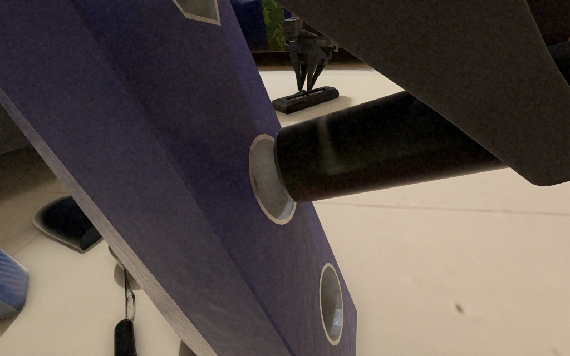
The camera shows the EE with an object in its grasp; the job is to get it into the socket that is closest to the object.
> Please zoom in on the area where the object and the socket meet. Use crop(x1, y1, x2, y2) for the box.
crop(190, 30, 460, 300)
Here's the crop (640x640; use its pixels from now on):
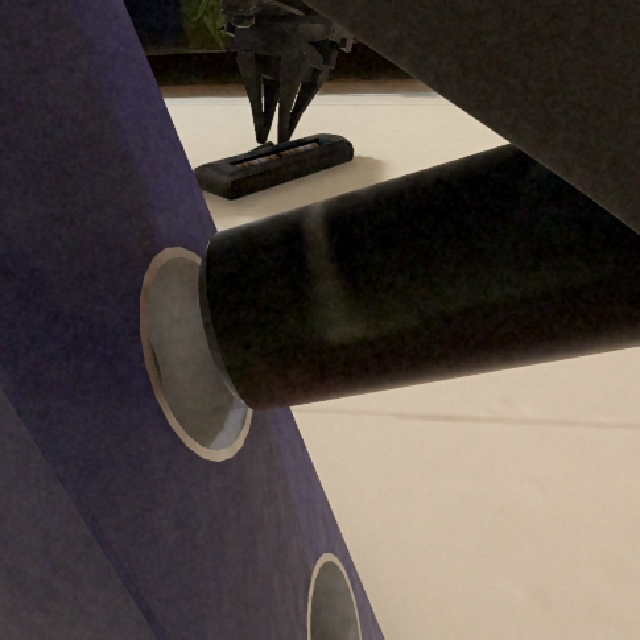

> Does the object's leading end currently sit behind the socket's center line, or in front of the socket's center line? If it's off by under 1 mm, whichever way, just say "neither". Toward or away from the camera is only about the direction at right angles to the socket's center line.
Behind

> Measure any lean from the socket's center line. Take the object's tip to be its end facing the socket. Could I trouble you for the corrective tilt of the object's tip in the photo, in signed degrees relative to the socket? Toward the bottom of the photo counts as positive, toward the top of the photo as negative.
+2°

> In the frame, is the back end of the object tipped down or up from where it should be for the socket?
down

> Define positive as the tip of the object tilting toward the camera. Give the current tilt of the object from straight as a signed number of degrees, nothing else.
6

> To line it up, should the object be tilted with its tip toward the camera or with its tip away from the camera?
Tilt it 6° with its tip away from the camera.

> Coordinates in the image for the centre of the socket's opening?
(205, 352)

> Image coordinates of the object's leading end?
(231, 324)

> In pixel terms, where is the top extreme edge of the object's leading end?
(210, 237)

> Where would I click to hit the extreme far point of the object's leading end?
(254, 319)

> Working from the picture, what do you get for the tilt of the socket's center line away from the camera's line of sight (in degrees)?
62 degrees

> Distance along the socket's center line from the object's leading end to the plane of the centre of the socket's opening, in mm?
3 mm

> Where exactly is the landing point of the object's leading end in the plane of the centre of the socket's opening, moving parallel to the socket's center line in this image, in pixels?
(211, 330)

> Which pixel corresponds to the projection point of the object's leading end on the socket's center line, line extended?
(226, 346)
